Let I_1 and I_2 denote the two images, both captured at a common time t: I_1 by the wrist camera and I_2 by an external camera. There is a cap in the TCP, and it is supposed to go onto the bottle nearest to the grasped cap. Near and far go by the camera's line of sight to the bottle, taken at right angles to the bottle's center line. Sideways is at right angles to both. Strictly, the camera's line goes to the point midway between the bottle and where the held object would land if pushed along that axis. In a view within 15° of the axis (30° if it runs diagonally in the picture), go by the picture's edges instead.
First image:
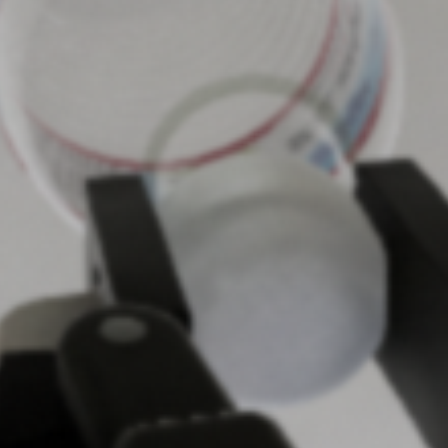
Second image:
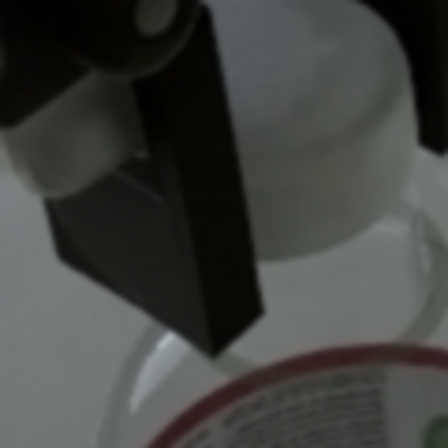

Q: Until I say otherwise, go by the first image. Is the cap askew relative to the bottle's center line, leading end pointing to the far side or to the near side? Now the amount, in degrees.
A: Far side, 2°
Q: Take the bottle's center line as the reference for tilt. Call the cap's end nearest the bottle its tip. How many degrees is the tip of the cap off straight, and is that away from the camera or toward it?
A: 2°, away from the camera
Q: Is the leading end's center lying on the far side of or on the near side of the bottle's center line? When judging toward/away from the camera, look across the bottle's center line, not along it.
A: Far side
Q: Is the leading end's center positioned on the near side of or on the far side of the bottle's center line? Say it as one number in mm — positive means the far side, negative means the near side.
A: 4
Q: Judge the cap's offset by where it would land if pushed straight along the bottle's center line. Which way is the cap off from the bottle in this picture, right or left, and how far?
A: Left, 4 mm
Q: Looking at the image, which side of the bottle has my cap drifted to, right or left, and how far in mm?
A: Left, 4 mm
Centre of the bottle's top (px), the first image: (267, 213)
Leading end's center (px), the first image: (253, 262)
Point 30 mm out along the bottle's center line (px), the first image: (333, 342)
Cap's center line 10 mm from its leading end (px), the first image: (271, 300)
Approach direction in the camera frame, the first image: [-0.02, -0.30, 0.95]
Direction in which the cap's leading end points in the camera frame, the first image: [-0.01, -0.26, 0.97]
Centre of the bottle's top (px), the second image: (300, 208)
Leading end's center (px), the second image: (271, 157)
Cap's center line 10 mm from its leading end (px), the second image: (259, 80)
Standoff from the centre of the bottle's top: 2 mm
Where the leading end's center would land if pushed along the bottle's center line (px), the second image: (274, 173)
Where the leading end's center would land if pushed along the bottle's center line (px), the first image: (249, 254)
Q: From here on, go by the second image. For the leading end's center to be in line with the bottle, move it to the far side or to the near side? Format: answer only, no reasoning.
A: Near side
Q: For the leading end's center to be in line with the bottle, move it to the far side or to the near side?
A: Near side
